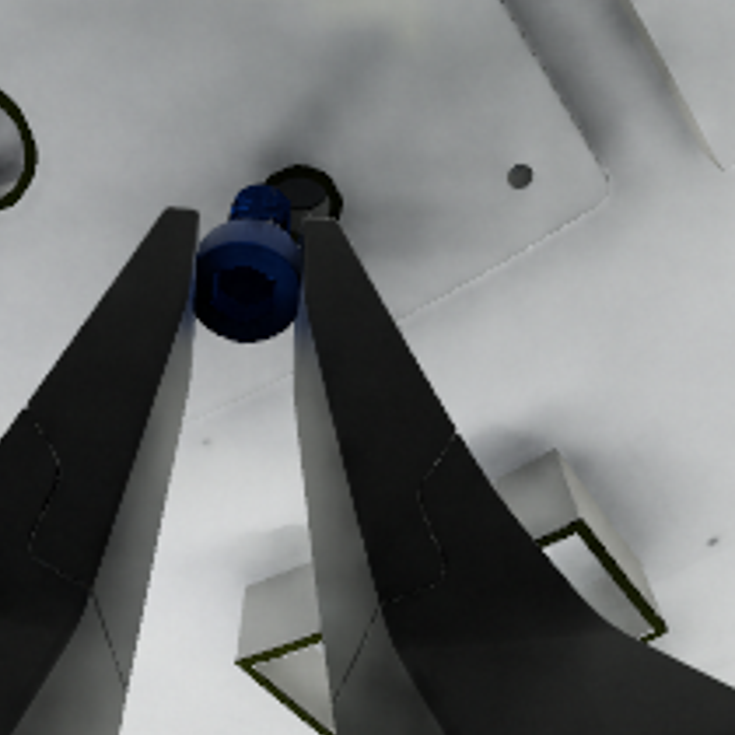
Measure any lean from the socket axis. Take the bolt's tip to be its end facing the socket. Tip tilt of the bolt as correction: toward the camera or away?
As correction, the tip should be tilted 4° toward the camera.
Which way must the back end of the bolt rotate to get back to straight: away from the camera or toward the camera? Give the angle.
Away from the camera, 4°
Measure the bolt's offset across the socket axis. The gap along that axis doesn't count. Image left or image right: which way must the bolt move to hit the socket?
Image right
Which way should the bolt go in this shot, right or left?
It should go right.
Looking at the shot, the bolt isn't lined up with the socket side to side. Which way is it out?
Left
